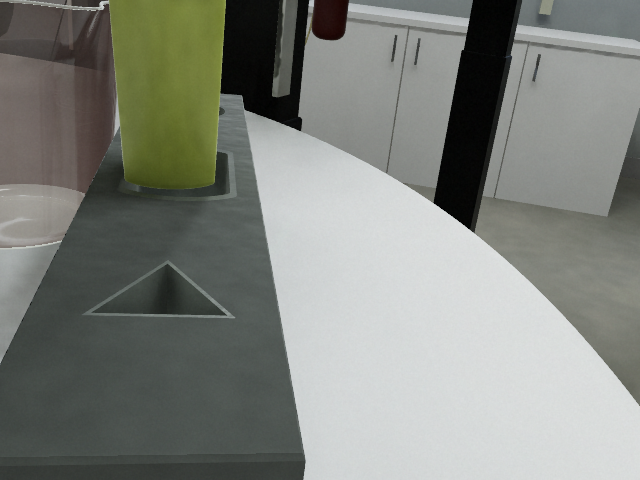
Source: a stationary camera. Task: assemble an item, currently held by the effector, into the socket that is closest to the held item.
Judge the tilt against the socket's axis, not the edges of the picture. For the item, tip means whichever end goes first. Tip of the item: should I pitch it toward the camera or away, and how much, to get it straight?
Toward, 2°
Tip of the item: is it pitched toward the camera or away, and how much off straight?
Away, 2°
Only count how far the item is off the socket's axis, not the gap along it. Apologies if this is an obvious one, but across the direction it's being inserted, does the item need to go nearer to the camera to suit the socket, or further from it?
further
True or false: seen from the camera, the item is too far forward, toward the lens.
True
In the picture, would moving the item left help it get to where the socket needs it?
No
